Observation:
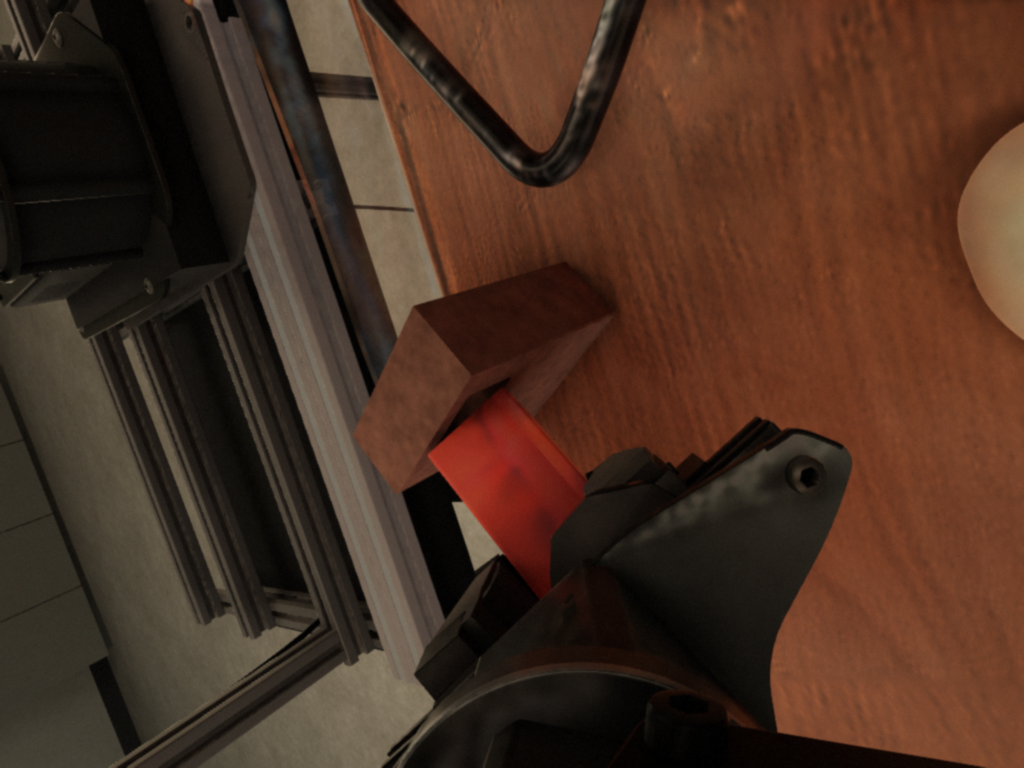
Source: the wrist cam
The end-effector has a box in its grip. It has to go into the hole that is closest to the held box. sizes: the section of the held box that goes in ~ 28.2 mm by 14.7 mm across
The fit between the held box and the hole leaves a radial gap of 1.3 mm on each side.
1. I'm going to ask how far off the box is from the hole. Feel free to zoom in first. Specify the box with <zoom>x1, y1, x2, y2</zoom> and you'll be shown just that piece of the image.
<zoom>320, 360, 570, 610</zoom>
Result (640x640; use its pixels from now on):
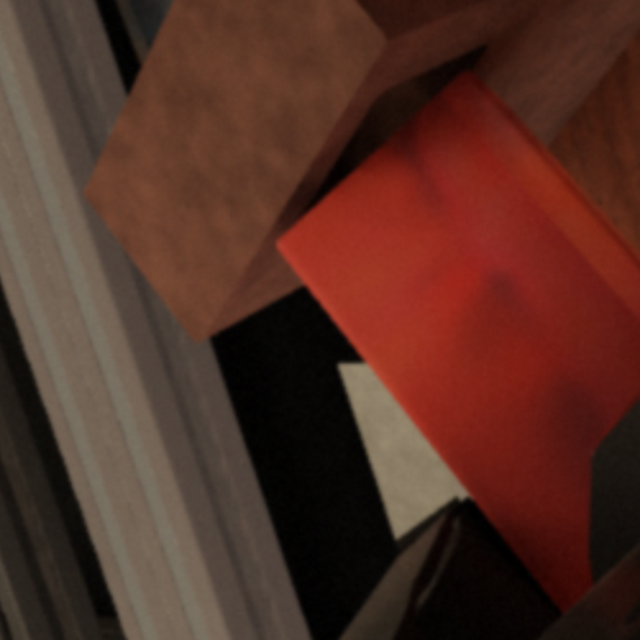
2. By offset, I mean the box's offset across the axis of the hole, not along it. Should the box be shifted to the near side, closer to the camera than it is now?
No
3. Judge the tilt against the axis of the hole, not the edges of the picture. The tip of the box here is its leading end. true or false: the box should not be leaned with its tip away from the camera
true
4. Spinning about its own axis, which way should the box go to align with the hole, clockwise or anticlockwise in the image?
It should go anticlockwise.
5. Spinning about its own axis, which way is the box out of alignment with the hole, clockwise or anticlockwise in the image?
It's out clockwise.
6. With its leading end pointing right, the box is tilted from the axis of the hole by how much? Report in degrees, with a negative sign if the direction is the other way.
1
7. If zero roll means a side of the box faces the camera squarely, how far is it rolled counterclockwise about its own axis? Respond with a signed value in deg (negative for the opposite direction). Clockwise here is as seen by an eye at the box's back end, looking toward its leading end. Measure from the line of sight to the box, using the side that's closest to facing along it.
8
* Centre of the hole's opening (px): (381, 150)
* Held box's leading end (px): (388, 165)
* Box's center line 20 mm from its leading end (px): (498, 304)
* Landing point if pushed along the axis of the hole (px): (374, 147)
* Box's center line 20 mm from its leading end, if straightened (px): (504, 306)
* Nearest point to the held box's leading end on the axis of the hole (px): (395, 167)
